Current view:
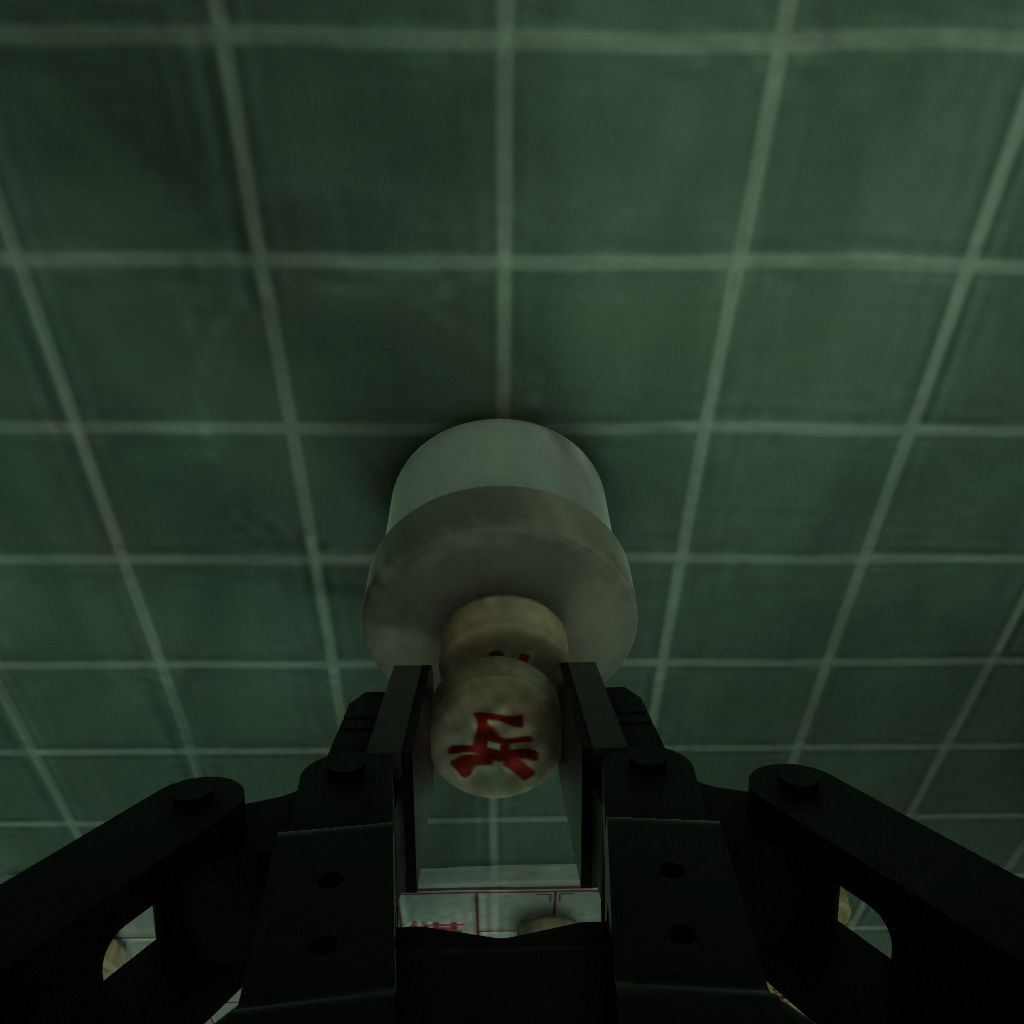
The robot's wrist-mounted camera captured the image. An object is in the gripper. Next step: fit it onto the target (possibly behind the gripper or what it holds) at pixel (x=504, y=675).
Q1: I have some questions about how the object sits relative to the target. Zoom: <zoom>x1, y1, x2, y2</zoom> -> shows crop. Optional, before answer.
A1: <zoom>340, 580, 600, 840</zoom>
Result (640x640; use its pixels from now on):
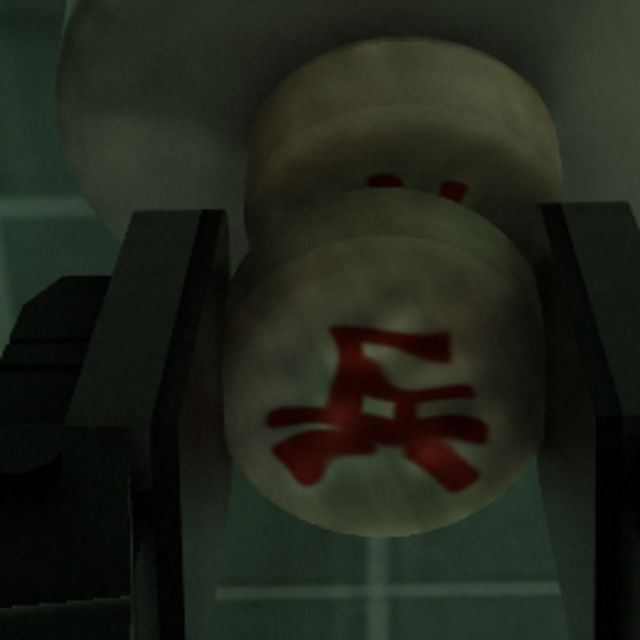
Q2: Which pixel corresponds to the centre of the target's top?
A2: (404, 234)
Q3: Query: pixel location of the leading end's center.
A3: (382, 325)
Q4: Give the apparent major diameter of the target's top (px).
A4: 318 px
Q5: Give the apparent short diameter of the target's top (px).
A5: 215 px
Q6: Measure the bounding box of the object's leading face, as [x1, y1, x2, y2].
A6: [220, 180, 544, 464]
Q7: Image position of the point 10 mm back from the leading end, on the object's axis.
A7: (384, 400)
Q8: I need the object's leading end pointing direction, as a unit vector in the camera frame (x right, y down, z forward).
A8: [-0.03, -0.31, 0.95]
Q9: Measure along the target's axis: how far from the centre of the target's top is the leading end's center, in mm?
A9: 5.2 mm
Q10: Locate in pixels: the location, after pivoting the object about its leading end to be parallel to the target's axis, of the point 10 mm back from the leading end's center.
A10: (383, 434)
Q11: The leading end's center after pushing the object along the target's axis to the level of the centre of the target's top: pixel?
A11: (382, 273)
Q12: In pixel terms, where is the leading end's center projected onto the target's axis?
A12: (405, 286)
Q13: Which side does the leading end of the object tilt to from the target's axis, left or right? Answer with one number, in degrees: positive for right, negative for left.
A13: -1
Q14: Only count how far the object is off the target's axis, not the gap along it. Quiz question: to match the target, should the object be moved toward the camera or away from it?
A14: Toward it
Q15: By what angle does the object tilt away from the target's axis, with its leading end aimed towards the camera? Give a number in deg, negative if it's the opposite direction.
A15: -19
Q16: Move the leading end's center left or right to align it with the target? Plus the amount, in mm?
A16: right, 1.8 mm
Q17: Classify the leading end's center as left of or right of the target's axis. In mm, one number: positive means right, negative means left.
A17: -1.8
